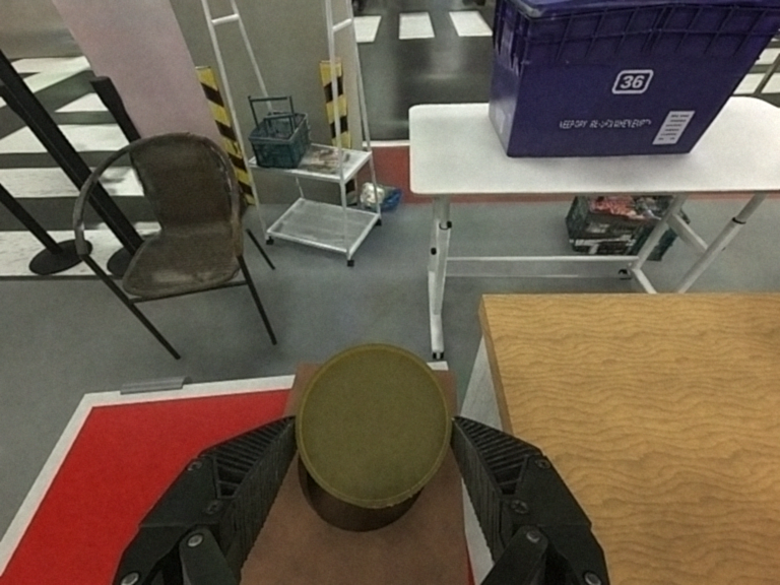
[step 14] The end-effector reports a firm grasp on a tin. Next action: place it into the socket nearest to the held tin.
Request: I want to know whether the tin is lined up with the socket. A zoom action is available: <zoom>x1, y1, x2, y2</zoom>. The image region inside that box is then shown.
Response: <zoom>270, 300, 530, 560</zoom>
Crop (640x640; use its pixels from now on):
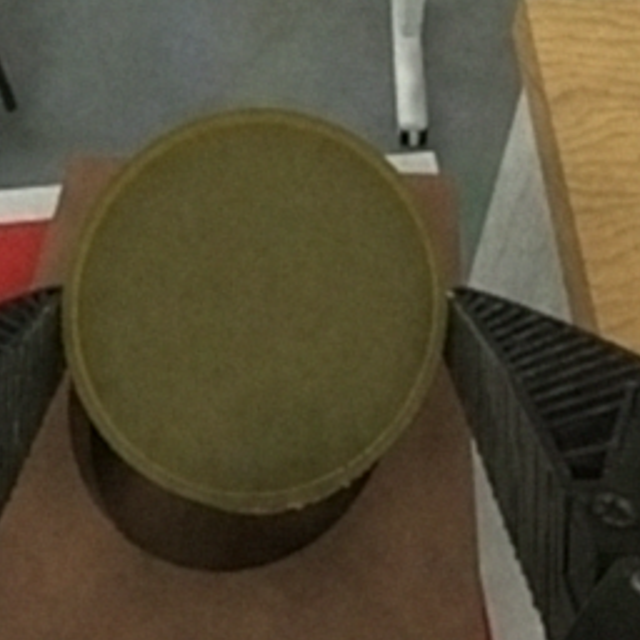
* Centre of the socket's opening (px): (230, 376)
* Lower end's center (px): (262, 325)
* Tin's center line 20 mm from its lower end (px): (259, 305)
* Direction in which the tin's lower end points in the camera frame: [0.00, 0.55, 0.83]
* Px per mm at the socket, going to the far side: 4.4
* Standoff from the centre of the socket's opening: 7.6 mm
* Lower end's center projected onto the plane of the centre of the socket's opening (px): (264, 337)

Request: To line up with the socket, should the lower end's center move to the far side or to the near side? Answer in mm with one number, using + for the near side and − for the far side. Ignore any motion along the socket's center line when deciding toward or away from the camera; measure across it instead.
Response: 6.6

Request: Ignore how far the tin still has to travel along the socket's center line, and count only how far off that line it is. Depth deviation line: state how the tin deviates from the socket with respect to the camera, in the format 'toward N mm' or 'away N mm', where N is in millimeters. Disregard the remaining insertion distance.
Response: away 6.6 mm

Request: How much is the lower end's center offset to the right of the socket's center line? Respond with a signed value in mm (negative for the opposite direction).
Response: 9.7

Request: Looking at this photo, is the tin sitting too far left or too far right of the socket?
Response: It's sitting too far right.

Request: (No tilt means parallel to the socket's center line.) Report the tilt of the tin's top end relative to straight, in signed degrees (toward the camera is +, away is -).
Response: +10°

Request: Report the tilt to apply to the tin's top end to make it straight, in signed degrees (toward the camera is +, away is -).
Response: -10°
